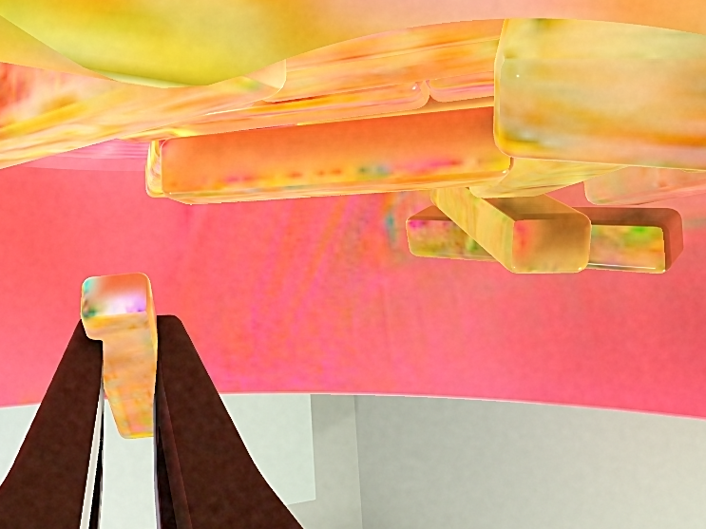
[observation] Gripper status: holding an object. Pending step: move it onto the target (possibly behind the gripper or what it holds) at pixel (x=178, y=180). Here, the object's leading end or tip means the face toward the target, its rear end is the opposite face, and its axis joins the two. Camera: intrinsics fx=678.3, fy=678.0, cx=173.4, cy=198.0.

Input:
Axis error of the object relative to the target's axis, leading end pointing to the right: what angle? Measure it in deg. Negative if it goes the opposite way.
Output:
-1
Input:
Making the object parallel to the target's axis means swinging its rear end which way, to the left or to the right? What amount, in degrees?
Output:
Left, 1°
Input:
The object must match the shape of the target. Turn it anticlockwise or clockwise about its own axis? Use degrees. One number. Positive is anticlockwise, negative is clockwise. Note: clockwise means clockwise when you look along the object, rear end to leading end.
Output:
-8
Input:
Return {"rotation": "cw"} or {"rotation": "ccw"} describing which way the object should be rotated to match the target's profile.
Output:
{"rotation": "cw"}
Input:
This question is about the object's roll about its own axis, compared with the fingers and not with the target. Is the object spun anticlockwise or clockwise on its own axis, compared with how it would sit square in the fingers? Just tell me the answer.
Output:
Anticlockwise
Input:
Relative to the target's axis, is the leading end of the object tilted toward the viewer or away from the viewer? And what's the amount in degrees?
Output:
Away, 35°
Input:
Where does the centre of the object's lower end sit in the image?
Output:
(132, 343)
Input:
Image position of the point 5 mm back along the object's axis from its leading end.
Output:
(132, 372)
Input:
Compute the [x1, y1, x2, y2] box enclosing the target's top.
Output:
[146, 156, 221, 198]
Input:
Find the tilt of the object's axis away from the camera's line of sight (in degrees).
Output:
58°
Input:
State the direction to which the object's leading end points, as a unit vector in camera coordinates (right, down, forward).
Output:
[-0.06, -0.72, 0.69]
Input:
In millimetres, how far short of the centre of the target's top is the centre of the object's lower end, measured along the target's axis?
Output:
25.1 mm
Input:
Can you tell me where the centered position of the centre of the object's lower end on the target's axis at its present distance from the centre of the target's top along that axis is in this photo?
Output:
(183, 341)
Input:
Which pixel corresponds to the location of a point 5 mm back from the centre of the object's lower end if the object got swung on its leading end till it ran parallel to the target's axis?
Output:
(132, 377)
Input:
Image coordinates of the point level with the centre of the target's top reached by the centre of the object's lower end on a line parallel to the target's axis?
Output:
(129, 181)
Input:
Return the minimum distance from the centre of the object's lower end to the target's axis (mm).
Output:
7.9 mm
